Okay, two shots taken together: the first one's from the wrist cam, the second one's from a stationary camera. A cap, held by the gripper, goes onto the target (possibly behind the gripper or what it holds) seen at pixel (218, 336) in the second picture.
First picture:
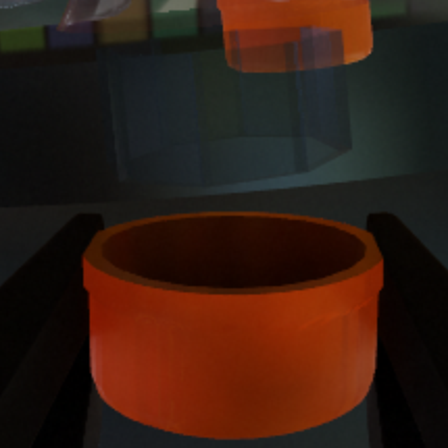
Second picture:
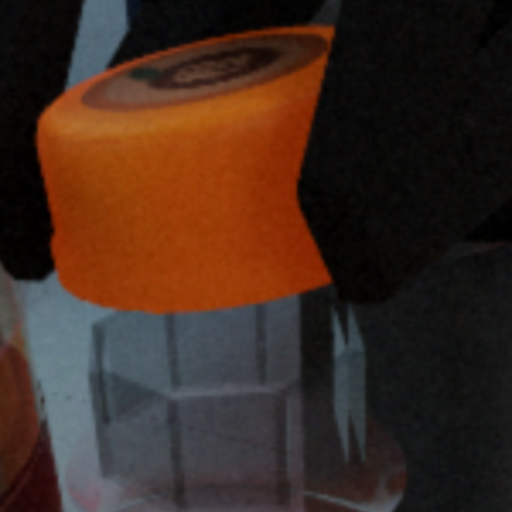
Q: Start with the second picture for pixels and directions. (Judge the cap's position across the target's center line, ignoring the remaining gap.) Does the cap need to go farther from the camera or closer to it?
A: Closer to the camera, by 2 mm.
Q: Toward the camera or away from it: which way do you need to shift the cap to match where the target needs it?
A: Toward
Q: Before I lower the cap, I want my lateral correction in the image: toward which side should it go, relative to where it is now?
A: The left.
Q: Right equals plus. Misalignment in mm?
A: 1 mm
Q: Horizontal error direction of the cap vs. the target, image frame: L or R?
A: R
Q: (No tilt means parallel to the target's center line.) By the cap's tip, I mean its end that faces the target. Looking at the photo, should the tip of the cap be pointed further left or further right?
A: It should be pointed further left.
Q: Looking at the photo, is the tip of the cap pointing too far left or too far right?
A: It's pointing too far right.
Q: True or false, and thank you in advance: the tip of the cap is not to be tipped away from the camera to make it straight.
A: False
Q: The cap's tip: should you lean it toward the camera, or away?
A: away
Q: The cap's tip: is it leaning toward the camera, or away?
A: toward
